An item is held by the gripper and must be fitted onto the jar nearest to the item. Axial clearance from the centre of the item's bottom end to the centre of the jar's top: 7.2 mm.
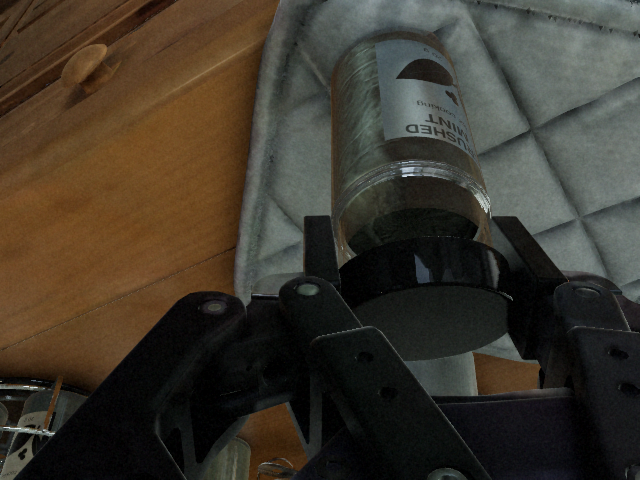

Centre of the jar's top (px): [415, 260]
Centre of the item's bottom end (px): [418, 283]
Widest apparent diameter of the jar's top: 157 px
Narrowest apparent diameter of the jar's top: 102 px
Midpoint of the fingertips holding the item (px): [407, 249]
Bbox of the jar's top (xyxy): [337, 204, 493, 307]
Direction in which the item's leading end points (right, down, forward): [-0.04, -0.84, 0.54]
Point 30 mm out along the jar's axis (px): [427, 358]
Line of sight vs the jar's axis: 49 degrees
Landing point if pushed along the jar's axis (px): [416, 262]
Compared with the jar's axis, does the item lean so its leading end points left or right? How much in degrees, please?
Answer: 0 degrees
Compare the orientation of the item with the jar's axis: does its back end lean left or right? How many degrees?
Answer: 0 degrees
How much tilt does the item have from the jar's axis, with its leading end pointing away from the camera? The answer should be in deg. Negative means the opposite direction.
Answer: -11
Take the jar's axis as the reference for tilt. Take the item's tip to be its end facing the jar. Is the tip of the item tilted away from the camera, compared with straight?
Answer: No
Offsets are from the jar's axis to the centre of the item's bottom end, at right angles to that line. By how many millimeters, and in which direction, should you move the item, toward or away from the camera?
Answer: 0.8 mm toward the camera
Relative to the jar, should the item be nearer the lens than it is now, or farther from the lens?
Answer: Nearer
